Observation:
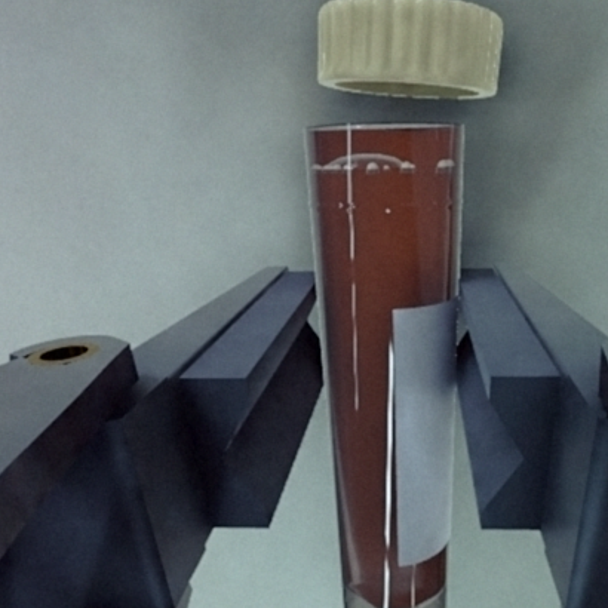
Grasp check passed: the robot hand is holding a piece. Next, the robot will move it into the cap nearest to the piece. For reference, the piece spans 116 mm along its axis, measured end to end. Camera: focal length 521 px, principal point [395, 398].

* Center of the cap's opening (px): [406, 89]
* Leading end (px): [383, 126]
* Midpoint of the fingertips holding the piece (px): [390, 320]
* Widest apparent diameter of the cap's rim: 145 px
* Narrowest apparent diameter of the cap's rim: 15 px
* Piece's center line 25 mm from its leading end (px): [387, 273]
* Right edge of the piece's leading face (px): [463, 125]
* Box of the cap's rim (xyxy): [335, 79, 479, 97]
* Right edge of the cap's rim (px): [478, 94]
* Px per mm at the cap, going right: 5.1
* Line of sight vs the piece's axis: 87°
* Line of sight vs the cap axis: 85°
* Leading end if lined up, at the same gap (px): [404, 130]
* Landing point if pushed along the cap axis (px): [385, 77]
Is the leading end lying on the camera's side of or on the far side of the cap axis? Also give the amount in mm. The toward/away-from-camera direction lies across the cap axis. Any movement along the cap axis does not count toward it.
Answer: Hard to tell from this view: probably between 19.0 mm to the camera's side and 7.0 mm to the camera's side. A closer look or another angle would help.
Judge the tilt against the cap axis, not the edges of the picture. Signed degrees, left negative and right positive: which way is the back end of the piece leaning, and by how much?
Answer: +4°
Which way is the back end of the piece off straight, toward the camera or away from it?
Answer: Toward the camera, by 2°.
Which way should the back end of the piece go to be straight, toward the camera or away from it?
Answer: Away from the camera, by 2°.
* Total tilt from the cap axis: 5°
